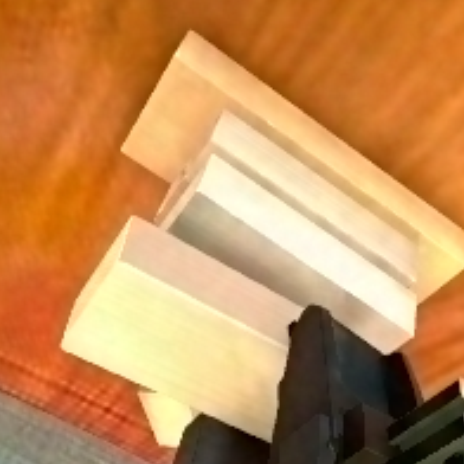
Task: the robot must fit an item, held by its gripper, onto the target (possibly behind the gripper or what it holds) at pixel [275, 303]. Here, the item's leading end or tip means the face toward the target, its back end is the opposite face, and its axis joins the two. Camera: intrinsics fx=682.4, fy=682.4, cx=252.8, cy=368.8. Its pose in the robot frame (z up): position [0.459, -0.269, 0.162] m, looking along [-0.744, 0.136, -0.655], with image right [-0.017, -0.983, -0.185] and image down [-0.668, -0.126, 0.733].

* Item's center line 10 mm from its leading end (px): (220, 355)
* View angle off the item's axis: 45°
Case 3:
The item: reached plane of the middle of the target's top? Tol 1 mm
No
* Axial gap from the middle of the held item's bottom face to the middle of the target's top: 9.8 mm
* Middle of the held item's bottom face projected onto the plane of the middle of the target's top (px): (233, 294)
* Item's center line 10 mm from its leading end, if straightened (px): (215, 354)
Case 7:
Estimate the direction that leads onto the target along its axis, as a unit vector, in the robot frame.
[0.00, 0.00, -1.00]
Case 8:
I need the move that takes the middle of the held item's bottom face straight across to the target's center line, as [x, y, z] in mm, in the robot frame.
[-1.4, -9.9, 0.0]
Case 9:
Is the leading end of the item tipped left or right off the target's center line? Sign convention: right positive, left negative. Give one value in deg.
-7
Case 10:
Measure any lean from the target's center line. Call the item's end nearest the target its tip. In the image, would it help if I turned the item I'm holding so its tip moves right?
Yes
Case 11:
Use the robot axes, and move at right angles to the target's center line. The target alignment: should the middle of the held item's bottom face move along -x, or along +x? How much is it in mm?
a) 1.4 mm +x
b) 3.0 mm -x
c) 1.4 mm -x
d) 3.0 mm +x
c
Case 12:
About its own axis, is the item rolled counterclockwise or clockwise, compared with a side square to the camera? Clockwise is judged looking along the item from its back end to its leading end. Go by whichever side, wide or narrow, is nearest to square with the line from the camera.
Clockwise
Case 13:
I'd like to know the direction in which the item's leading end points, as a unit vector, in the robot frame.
[0.01, 0.12, -0.99]
